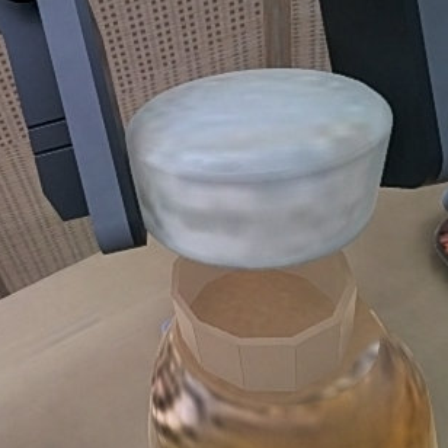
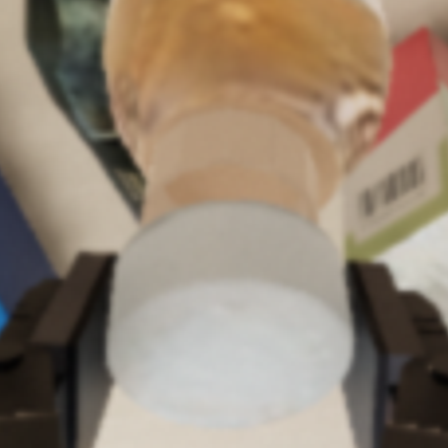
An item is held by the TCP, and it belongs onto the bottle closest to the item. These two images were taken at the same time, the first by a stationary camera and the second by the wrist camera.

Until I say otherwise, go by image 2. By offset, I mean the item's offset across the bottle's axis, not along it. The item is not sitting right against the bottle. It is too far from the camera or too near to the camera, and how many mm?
Too near to the camera, by 4 mm.
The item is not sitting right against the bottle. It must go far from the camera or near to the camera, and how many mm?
Far from the camera, by 4 mm.
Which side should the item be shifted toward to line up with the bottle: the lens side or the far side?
the far side
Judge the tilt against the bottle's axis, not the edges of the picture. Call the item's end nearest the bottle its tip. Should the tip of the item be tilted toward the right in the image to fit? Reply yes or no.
yes
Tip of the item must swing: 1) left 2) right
2
